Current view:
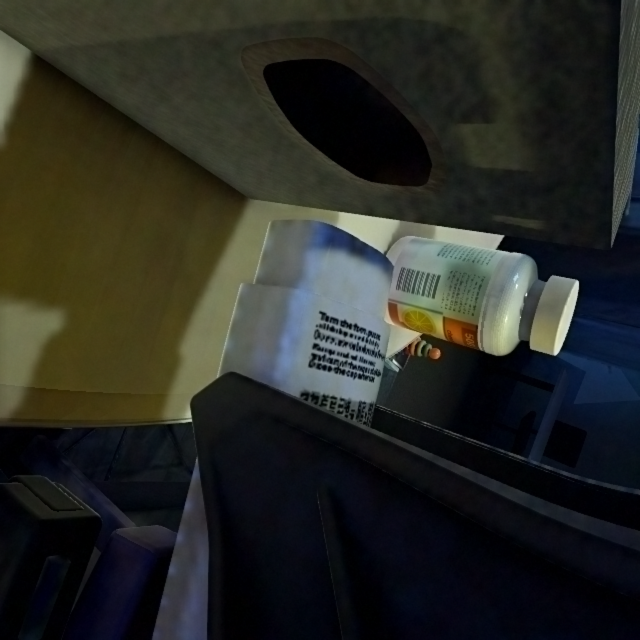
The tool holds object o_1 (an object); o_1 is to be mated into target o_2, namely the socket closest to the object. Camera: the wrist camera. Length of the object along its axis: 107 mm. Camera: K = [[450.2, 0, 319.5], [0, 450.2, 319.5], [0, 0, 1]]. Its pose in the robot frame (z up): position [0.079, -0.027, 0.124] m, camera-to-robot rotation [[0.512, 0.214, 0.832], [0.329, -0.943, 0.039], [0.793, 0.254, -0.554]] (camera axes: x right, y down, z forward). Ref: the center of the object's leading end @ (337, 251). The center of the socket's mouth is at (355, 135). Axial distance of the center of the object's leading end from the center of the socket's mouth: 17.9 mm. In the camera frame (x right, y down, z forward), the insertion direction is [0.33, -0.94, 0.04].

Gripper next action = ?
Tilt the object's tail end 6° left and 5° to the far side, pivoting on its leading end. Shift the object 4.7 mm left and 24.5 mm to the near side. Then push it straight in.
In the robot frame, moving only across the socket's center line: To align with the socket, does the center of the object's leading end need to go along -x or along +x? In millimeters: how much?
22.7 mm -x
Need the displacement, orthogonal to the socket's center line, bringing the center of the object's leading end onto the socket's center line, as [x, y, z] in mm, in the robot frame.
[-22.7, 0.0, 10.5]
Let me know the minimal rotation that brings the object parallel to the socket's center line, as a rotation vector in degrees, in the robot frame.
[8, 0, 0]
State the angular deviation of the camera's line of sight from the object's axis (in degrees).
75
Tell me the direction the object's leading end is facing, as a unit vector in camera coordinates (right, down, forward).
[0.22, -0.97, 0.11]
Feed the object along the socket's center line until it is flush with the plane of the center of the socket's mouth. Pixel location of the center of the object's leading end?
(360, 184)
